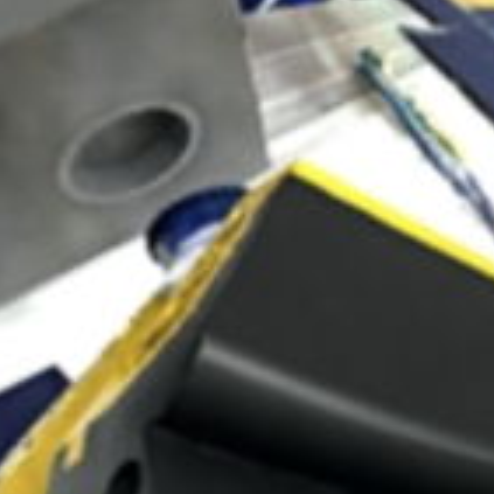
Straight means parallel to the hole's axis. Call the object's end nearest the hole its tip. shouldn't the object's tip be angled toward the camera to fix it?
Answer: yes
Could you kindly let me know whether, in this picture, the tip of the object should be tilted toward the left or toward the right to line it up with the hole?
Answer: The tip should be tilted toward the left.
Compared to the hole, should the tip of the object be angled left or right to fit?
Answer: Left.
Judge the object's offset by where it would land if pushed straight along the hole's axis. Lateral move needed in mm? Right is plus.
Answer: -5.7 mm
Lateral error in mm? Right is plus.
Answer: 5.7 mm
